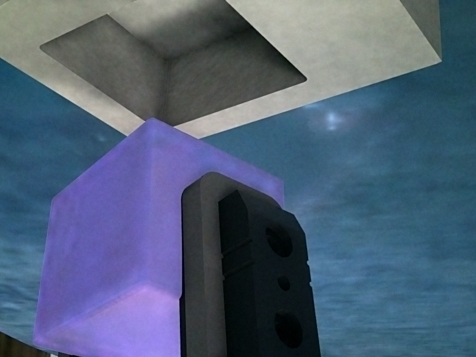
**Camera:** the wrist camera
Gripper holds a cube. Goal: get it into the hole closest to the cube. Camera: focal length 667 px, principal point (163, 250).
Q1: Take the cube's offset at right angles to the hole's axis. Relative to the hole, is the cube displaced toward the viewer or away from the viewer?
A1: Away from the viewer

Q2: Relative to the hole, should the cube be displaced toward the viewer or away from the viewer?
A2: Toward the viewer

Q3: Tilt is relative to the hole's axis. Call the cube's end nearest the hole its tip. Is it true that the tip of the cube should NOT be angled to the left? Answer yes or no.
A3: yes

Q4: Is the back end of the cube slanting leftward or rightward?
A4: It slants rightward.

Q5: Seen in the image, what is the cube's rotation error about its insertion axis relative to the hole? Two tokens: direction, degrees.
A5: anticlockwise 13.7

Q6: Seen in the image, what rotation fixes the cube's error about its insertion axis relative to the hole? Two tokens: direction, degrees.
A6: clockwise 13.7

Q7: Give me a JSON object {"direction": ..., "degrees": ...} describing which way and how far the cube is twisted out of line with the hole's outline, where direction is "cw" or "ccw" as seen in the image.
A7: {"direction": "ccw", "degrees": 13.7}

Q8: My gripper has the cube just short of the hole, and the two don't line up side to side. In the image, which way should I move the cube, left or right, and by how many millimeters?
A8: Left, 0.7 mm

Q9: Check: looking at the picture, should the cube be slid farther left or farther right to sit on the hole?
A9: Farther left

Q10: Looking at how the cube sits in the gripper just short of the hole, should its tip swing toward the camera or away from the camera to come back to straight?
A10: Its tip should swing 10.2° toward the camera.

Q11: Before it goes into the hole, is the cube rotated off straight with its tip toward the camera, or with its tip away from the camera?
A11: It's rotated with its tip away from the camera.
